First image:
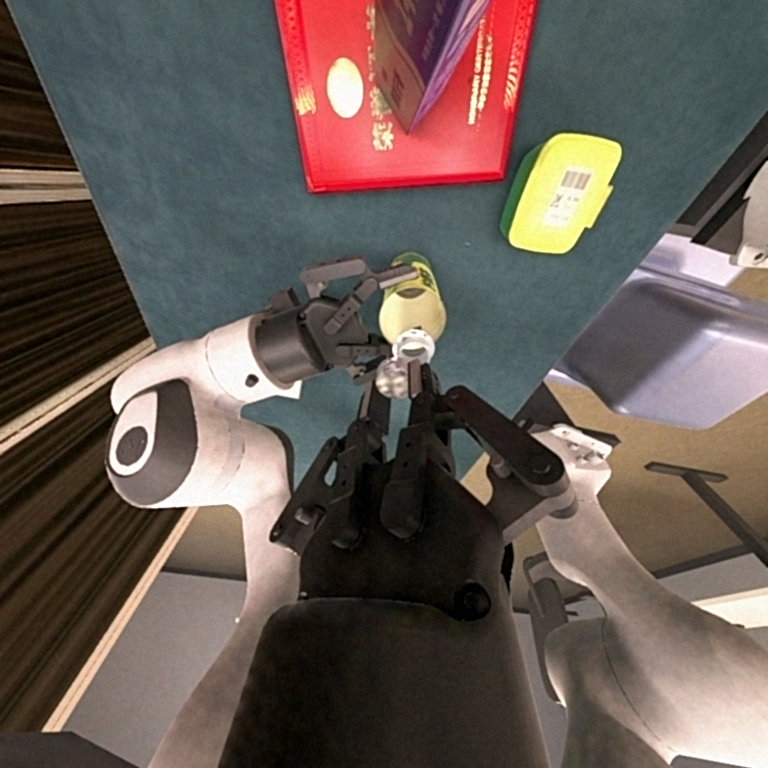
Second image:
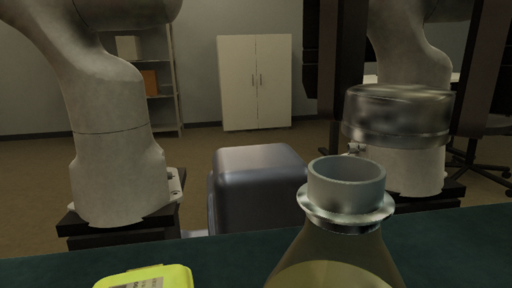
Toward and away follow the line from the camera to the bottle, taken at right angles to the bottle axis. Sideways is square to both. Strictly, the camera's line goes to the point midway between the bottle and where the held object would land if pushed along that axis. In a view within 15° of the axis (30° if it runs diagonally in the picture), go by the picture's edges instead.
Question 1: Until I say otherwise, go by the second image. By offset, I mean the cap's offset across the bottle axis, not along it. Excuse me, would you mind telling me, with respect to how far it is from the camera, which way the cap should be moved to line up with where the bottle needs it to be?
Farther from the camera
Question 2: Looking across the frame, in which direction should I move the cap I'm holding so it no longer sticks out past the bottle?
To the left.
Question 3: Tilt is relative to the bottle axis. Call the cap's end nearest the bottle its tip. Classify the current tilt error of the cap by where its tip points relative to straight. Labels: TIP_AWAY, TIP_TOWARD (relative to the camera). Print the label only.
TIP_AWAY
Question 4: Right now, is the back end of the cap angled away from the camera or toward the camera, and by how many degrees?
Toward the camera, 2 degrees
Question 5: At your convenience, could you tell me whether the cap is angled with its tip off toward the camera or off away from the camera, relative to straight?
Away
